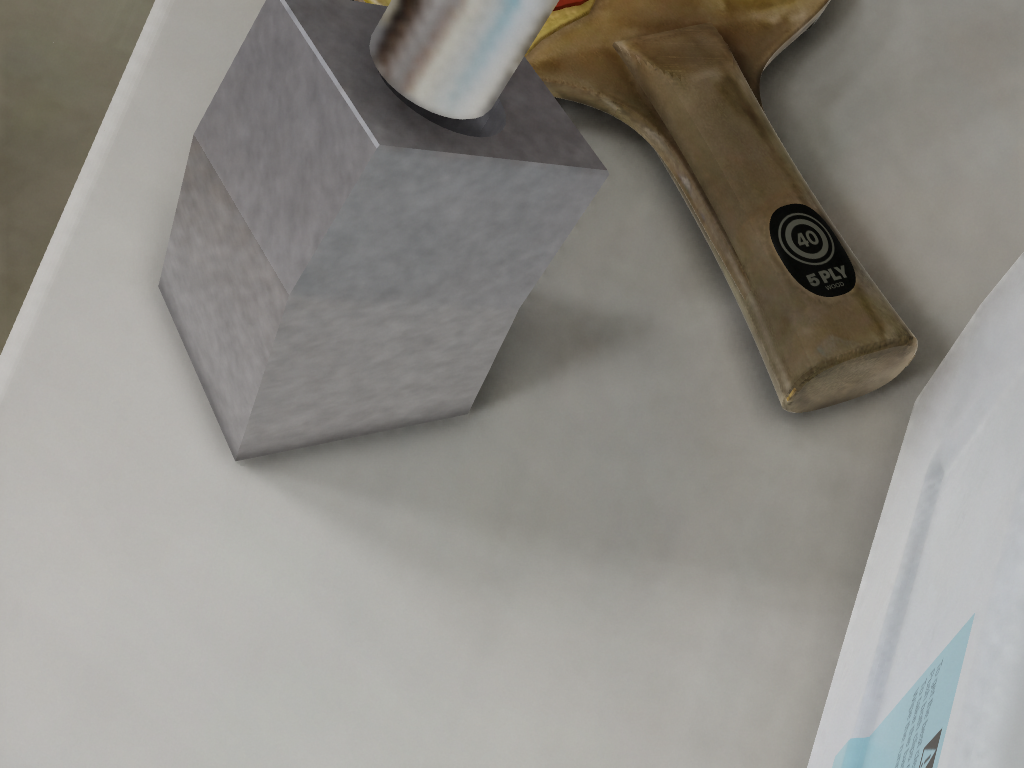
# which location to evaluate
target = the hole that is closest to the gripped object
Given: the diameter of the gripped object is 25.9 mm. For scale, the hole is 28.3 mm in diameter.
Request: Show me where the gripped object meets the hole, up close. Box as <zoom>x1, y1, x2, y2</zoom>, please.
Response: <zoom>240, 0, 550, 310</zoom>
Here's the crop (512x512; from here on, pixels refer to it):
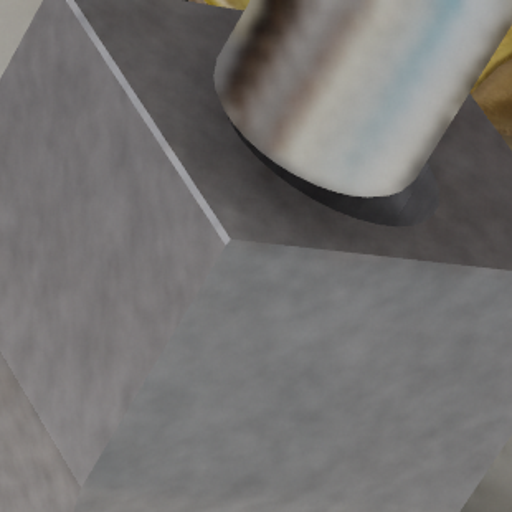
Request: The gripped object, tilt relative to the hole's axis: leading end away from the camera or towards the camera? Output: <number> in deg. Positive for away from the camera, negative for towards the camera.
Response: 2
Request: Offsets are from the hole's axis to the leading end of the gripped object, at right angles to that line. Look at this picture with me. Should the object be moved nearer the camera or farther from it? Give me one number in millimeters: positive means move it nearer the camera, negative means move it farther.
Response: -10 mm
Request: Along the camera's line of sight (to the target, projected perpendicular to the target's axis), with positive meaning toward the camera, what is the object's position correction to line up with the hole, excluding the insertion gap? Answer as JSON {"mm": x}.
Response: {"mm": -10}
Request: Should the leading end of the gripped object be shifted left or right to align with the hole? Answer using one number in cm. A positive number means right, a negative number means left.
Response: 0.3
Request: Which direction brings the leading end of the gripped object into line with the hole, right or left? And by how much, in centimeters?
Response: 0.3 cm right
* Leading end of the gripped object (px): (311,127)
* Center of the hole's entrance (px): (332,145)
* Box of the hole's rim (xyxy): [223, 67, 439, 226]
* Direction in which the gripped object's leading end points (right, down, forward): [-0.48, 0.69, 0.55]
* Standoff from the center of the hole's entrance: 0.6 cm
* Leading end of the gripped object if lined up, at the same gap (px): (355,107)
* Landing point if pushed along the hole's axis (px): (287,166)
